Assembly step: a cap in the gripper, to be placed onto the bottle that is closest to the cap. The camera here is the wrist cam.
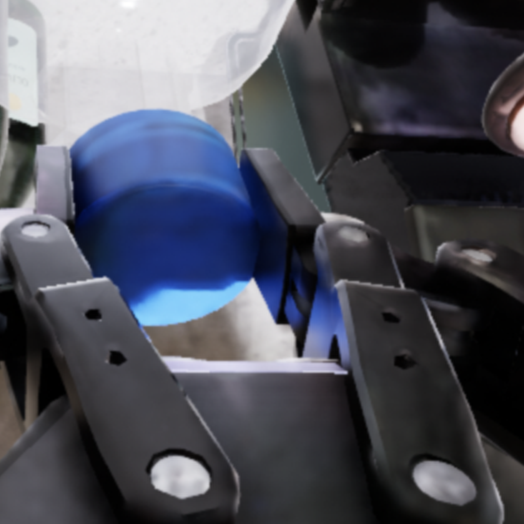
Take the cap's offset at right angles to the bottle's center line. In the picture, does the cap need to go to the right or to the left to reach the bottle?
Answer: It needs to go to the left.
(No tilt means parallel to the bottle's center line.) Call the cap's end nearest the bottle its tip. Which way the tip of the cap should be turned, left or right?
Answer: It should be turned to the right.
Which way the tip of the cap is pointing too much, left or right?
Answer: It points too much to the left.
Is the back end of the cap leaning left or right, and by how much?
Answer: Right, 2°
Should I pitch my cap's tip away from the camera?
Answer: No.
